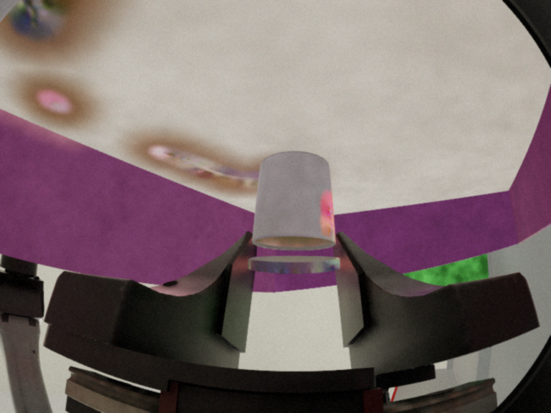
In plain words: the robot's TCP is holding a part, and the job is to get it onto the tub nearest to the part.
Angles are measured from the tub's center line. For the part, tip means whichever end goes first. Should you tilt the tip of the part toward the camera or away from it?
away

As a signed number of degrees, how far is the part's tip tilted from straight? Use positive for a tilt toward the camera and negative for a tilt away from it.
+10°

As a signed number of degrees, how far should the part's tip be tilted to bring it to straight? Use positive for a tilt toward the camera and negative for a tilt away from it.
-10°
